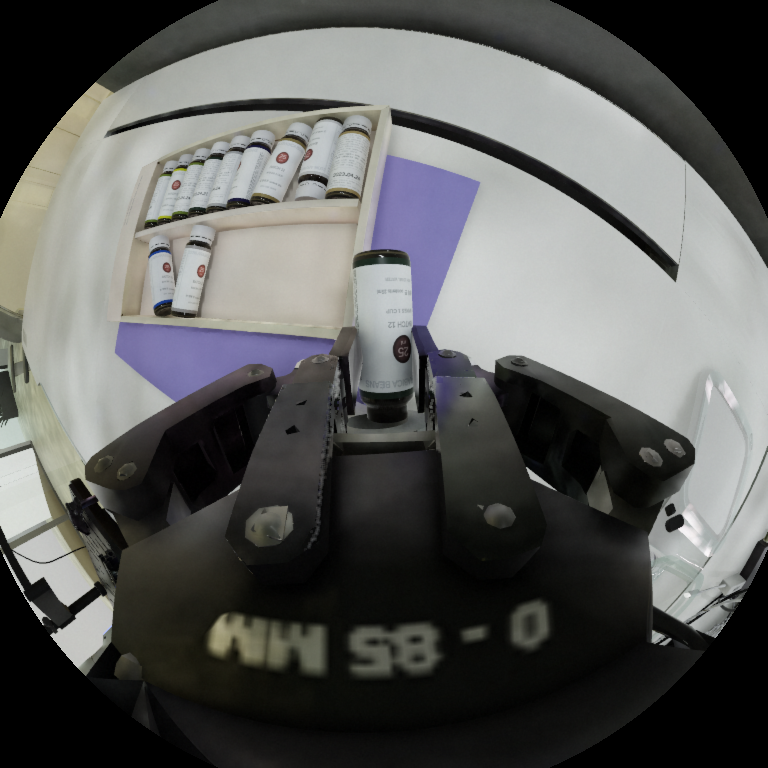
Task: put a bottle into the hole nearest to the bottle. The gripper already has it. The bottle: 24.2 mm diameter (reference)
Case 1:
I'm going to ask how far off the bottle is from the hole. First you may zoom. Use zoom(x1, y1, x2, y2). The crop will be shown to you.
zoom(270, 190, 550, 470)
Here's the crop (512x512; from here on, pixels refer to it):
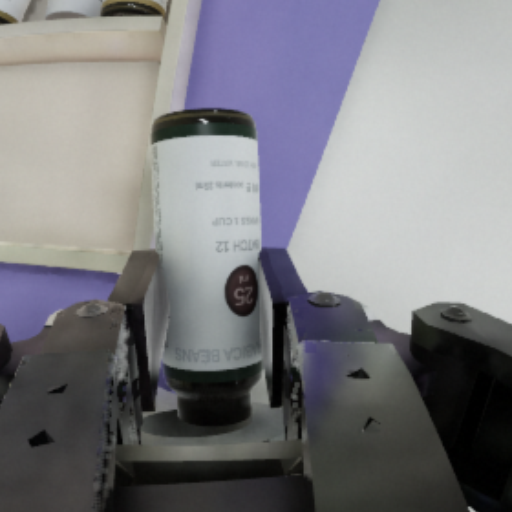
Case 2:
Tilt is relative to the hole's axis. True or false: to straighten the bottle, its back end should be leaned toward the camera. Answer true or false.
false
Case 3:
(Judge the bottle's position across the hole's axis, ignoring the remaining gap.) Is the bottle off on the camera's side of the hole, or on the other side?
the other side
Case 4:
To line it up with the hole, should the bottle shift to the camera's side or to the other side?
the camera's side
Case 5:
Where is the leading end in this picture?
(214, 412)
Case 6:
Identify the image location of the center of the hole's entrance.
(193, 421)
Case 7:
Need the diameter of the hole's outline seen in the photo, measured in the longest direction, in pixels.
116 px
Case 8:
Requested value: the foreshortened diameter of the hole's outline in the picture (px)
29 px
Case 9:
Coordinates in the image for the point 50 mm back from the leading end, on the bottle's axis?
(206, 203)
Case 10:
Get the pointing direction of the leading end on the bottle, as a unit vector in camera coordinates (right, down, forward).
[0.04, 0.97, 0.25]
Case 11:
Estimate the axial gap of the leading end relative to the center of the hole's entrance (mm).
1.1 mm
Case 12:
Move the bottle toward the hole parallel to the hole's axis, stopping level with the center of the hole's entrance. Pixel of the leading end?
(215, 417)
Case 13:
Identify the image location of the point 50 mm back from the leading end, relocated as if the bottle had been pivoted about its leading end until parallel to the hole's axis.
(206, 206)
